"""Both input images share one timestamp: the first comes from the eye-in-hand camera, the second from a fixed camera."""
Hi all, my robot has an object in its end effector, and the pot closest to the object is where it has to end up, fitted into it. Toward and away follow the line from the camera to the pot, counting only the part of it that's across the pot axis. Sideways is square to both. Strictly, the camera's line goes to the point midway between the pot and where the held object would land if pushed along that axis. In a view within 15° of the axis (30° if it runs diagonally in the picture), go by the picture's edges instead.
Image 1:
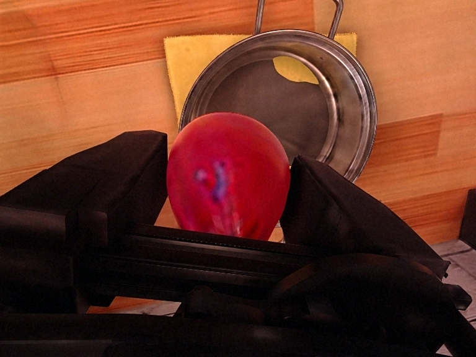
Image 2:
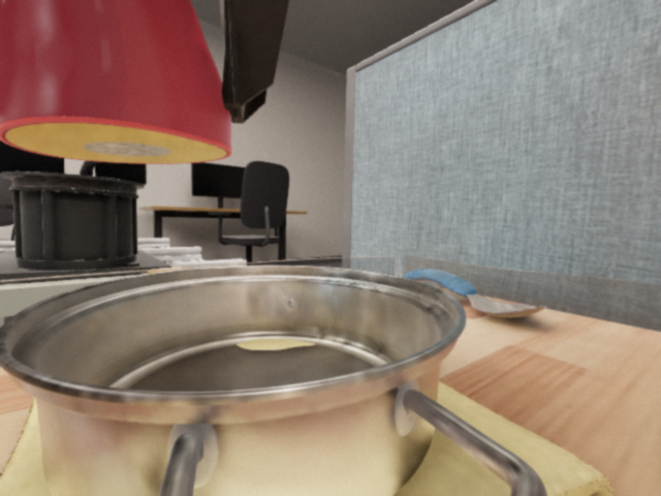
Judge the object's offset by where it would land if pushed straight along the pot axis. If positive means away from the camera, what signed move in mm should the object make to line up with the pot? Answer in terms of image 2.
+4.7 mm
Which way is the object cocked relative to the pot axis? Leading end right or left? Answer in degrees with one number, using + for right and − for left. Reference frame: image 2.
+3
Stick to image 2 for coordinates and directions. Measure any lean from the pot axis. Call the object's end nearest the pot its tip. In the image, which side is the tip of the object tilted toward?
Right
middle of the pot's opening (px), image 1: x=281, y=141
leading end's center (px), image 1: x=226, y=169
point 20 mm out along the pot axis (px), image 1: x=293, y=153
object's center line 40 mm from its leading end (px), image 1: x=229, y=228
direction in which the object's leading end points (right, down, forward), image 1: [-0.06, -0.38, 0.92]
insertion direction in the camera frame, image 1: [-0.12, -0.38, 0.92]
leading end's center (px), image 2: x=128, y=149
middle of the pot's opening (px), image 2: x=265, y=293
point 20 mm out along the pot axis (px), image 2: x=265, y=218
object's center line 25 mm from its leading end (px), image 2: x=115, y=22
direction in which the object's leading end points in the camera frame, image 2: [0.03, 0.99, 0.11]
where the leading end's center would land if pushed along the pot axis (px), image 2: x=133, y=306
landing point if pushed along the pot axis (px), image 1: x=220, y=145
